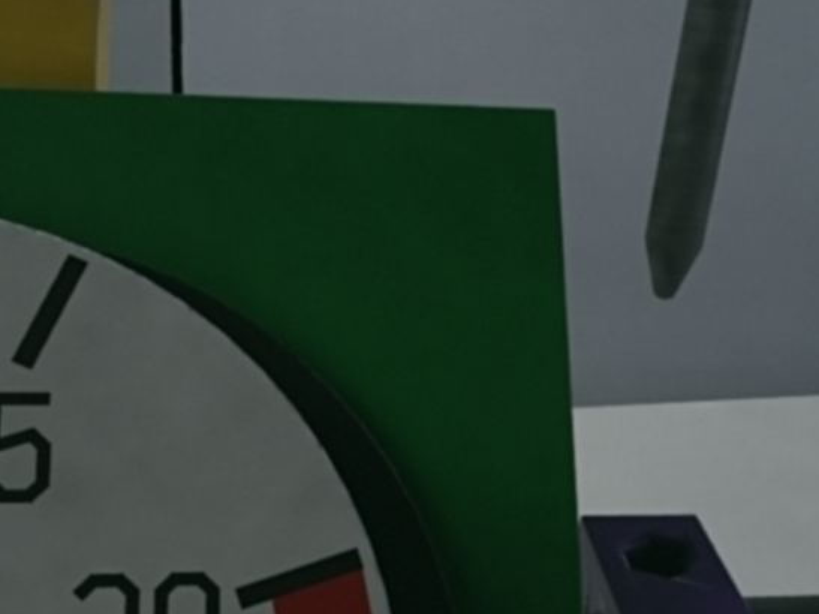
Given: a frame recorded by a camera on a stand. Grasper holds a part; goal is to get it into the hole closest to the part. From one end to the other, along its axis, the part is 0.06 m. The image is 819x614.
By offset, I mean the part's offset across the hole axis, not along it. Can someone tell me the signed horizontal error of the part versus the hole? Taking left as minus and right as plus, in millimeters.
-2.8 mm
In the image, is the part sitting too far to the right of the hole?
No
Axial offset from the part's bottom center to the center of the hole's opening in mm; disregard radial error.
29.5 mm
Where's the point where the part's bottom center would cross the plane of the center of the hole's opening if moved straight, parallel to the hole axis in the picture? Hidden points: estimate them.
[633, 549]
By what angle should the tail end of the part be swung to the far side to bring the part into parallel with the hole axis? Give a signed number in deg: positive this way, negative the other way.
0.3
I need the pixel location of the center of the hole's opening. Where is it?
[658, 554]
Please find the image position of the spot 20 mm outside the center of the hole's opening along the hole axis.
[680, 387]
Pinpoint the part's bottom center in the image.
[663, 297]
